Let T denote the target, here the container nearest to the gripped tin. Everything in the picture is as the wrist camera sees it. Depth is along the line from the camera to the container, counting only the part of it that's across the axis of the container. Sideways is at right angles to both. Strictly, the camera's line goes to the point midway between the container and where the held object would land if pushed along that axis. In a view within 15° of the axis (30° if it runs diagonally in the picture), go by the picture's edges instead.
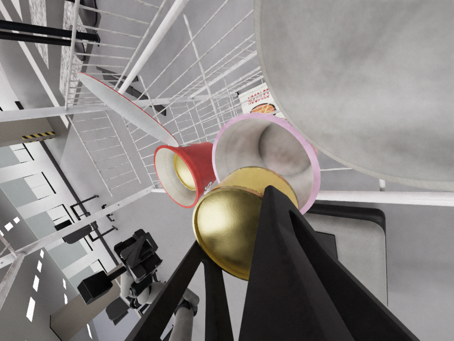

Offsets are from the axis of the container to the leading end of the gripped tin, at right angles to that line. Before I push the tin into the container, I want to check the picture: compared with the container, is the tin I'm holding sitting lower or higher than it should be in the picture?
lower
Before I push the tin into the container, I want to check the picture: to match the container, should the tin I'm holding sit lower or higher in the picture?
higher
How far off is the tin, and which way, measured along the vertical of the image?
17.8 mm toward the bottom
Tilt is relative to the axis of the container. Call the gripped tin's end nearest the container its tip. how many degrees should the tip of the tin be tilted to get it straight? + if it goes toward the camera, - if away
+14°
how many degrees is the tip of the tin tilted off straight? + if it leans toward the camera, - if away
-14°
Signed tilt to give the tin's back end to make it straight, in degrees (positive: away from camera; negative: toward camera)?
+14°
